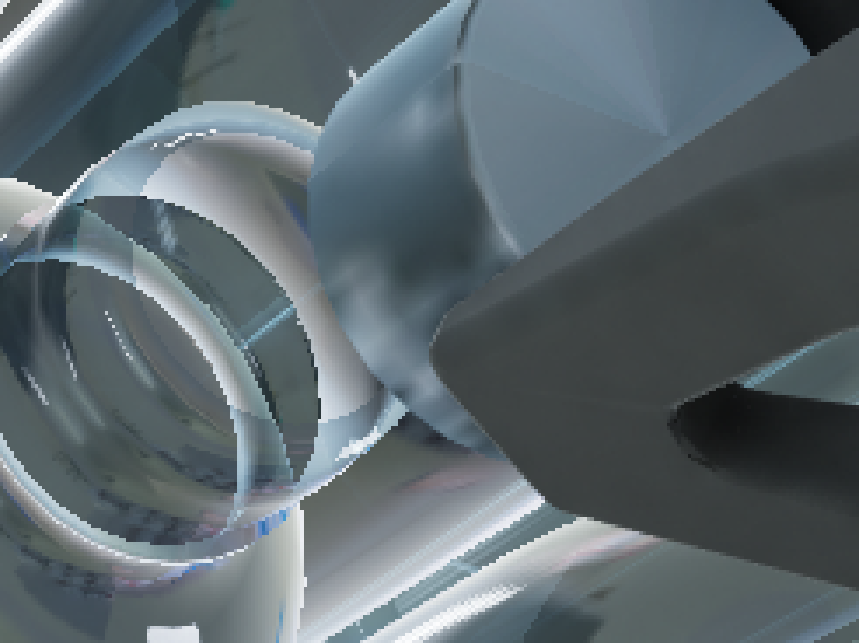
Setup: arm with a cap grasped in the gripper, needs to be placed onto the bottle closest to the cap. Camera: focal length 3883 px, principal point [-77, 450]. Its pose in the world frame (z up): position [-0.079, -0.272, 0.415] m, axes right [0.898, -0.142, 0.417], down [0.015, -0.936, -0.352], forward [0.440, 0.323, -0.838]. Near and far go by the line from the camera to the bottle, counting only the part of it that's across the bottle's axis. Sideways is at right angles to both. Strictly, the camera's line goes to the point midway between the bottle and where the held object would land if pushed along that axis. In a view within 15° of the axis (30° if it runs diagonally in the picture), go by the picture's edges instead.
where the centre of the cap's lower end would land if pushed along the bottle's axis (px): [402, 330]

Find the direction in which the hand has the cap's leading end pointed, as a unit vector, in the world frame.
[0.00, 0.01, -1.00]
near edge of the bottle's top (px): [144, 370]
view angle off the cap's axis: 41°

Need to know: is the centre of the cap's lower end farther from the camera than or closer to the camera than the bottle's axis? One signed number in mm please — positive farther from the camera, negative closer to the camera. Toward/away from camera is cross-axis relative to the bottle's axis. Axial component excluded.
+6

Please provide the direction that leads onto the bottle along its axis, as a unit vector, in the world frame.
[0.00, 0.00, -1.00]

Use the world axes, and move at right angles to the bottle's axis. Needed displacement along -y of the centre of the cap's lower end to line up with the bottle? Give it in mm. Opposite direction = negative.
-3
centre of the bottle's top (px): [271, 276]
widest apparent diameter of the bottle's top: 390 px
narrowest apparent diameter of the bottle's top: 305 px
